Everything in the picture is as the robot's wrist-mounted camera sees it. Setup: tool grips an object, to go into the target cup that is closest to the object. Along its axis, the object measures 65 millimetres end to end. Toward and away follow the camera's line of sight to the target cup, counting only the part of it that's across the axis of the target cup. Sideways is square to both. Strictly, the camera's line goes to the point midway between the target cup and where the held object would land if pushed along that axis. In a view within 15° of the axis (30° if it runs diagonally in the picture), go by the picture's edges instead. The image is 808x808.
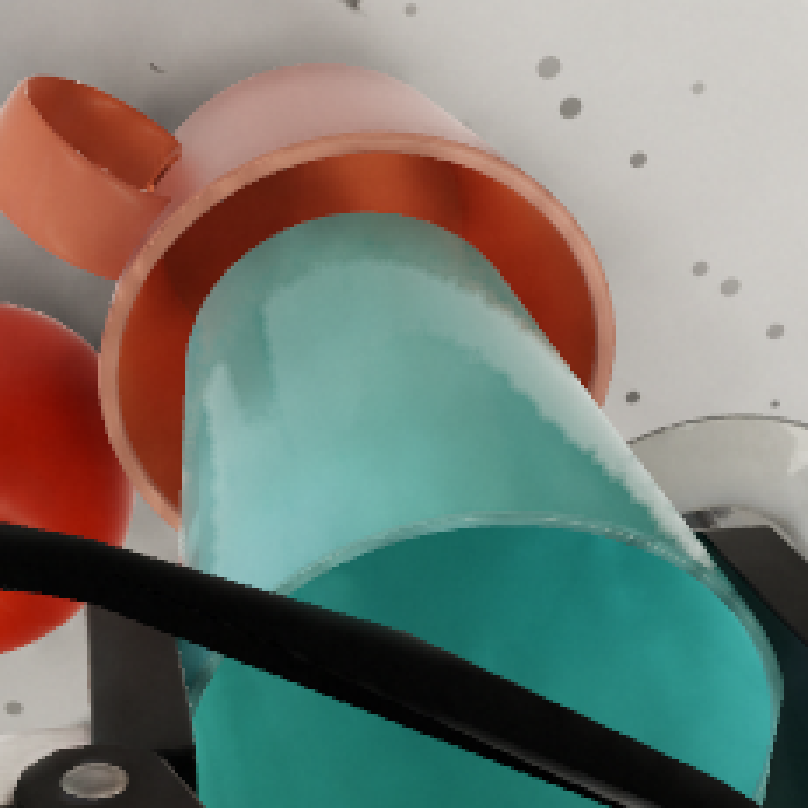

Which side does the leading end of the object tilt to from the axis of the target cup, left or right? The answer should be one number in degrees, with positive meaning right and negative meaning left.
1
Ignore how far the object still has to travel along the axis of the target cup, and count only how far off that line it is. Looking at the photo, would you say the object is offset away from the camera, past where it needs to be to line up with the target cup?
No
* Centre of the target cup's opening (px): (356, 375)
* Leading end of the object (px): (351, 358)
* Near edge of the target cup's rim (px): (290, 167)
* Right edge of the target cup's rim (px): (594, 302)
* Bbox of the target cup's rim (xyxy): [118, 155, 598, 568]
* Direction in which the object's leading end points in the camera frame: [0.01, -0.52, 0.86]
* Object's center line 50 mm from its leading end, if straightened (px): (440, 637)
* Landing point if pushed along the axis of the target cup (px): (348, 349)
